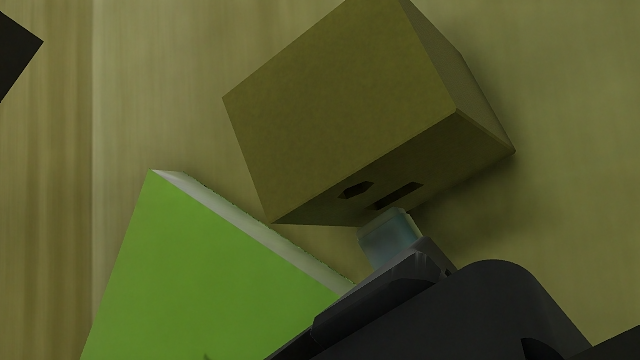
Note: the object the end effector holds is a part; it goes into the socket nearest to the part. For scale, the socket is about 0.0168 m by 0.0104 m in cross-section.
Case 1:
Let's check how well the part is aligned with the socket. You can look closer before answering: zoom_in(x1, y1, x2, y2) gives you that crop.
zoom_in(290, 110, 480, 300)
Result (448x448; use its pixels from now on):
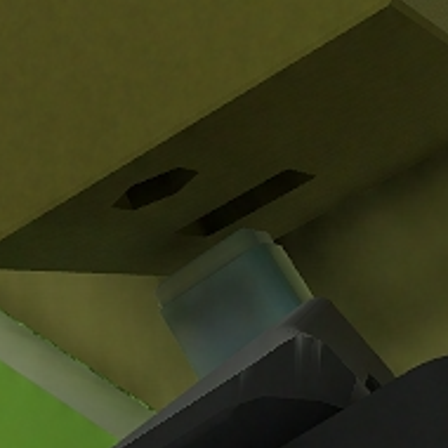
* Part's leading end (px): (208, 258)
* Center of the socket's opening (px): (245, 204)
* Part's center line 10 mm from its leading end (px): (249, 326)
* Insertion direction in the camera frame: [-0.37, -0.87, 0.32]
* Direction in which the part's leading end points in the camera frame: [-0.48, -0.82, 0.32]
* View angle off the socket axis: 76°
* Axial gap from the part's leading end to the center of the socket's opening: 3.4 mm
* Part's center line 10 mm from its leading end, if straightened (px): (240, 330)
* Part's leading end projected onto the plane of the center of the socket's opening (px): (197, 234)
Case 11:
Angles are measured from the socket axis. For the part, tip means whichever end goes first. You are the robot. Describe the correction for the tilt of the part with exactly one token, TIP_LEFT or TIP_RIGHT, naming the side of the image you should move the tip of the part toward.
TIP_RIGHT
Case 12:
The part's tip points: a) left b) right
a
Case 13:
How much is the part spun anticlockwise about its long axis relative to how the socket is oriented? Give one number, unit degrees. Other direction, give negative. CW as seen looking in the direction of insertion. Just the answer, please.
-6
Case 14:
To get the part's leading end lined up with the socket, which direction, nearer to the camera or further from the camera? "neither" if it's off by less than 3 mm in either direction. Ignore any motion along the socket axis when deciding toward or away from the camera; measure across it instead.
Nearer
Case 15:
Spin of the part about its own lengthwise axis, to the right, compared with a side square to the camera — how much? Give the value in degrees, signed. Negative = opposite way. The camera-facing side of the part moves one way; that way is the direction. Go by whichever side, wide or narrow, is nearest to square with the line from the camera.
-14
